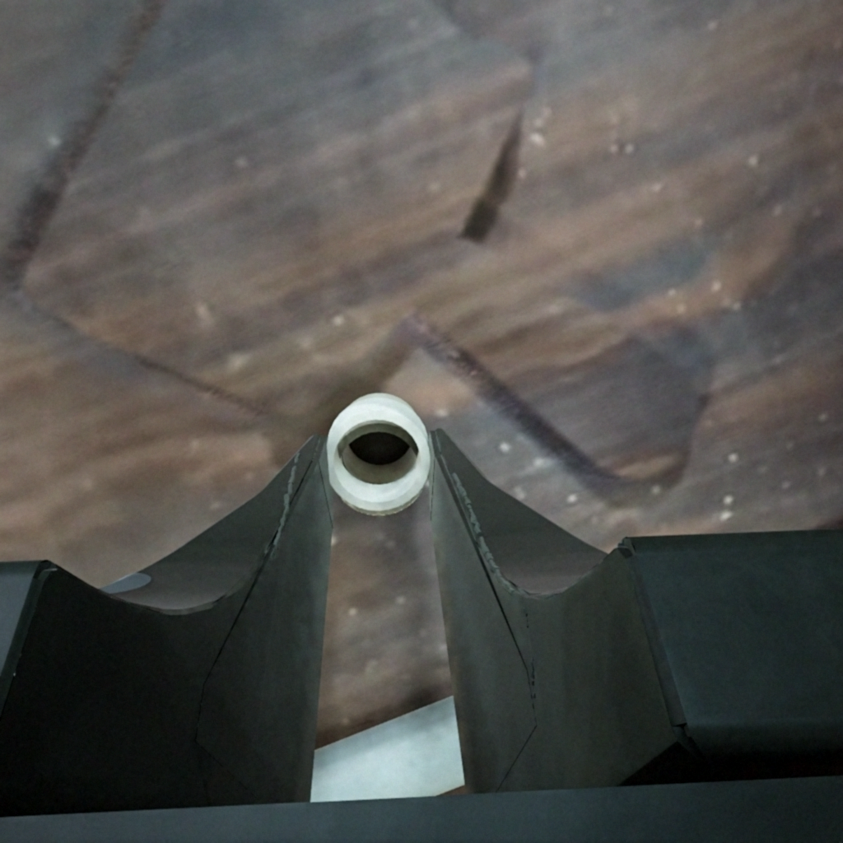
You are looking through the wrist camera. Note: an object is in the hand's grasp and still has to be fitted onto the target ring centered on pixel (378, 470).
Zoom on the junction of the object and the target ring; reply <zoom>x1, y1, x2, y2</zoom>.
<zoom>270, 350, 510, 590</zoom>
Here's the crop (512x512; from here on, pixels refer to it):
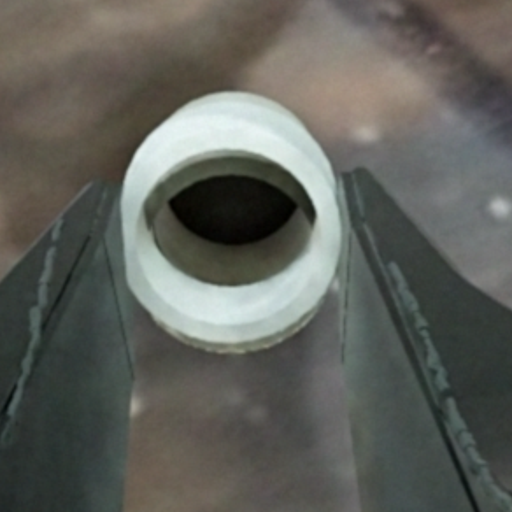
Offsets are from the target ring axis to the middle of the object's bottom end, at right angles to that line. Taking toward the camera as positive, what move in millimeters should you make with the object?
-6 mm
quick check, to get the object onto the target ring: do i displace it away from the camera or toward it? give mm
away from the camera, 6 mm
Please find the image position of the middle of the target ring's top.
(231, 256)
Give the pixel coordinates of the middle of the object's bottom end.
(230, 205)
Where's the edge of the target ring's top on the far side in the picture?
(227, 354)
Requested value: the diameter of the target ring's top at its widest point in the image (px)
210 px
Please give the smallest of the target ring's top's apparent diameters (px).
196 px
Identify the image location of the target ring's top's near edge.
(235, 154)
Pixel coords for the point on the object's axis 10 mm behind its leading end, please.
(228, 237)
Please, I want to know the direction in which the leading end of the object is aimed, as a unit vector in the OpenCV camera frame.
[-0.04, -0.26, 0.96]
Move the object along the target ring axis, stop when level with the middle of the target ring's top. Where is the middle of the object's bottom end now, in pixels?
(230, 199)
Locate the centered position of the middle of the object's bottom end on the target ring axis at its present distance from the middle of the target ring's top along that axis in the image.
(231, 263)
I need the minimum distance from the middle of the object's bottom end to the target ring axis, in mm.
6 mm
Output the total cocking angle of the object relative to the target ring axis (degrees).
0 deg
